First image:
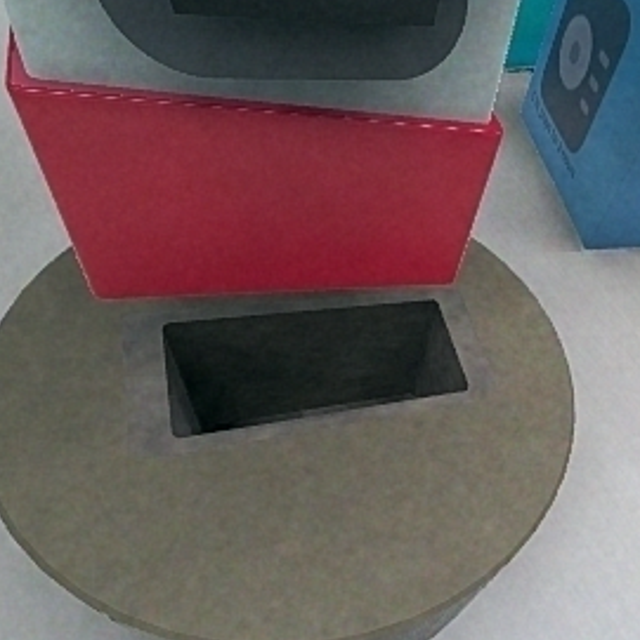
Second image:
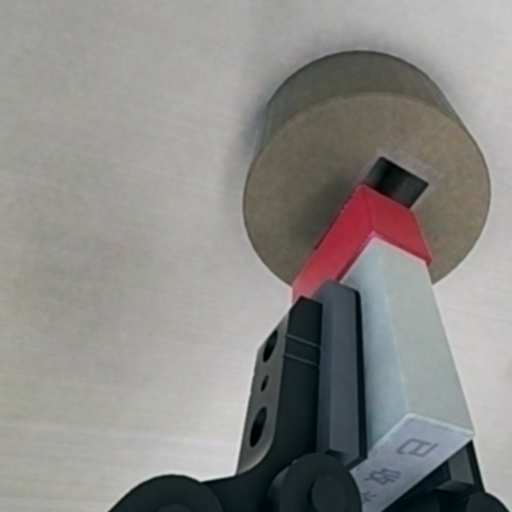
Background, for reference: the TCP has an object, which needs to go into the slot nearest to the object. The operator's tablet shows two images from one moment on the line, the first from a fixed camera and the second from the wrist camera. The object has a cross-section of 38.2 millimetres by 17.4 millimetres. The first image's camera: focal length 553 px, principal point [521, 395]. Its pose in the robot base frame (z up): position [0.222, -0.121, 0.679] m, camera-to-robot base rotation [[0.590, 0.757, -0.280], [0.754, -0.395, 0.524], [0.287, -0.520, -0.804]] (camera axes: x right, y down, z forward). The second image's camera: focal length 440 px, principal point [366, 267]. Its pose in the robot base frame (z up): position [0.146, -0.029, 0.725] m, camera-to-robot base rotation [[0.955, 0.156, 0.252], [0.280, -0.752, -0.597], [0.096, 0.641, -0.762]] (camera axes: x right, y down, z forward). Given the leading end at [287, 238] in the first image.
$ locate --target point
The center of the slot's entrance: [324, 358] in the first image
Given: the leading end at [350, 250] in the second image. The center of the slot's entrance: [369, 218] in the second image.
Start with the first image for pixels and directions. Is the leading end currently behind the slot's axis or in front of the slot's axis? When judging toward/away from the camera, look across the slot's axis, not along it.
Behind
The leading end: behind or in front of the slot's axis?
Behind
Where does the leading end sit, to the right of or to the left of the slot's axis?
Left
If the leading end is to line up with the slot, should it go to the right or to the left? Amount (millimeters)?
4.0 mm right
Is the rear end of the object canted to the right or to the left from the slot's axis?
Right
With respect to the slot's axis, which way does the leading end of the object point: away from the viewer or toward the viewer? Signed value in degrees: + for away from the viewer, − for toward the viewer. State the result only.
-1
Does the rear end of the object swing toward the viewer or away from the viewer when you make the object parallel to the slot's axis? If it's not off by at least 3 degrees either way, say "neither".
neither
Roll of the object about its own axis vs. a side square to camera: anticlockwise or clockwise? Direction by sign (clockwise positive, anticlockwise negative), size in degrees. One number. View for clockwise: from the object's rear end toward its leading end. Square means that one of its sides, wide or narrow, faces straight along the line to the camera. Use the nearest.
-8
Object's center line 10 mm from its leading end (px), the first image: [286, 167]
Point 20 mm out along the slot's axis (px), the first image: [324, 258]
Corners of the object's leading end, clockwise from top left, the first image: [90, 183], [420, 194], [456, 285], [93, 301]
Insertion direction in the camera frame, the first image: [-0.29, 0.52, 0.80]
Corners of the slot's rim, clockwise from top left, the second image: [380, 155], [430, 183], [360, 270], [313, 250]
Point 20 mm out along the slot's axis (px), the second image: [376, 258]
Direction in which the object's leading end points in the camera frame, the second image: [-0.11, -0.61, 0.79]
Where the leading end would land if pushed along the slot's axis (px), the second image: [346, 217]
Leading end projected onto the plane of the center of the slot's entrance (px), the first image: [293, 325]
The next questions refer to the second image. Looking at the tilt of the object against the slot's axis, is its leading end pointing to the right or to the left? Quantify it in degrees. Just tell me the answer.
1 degree left
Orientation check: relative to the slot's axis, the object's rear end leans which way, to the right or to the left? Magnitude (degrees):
1 degree right
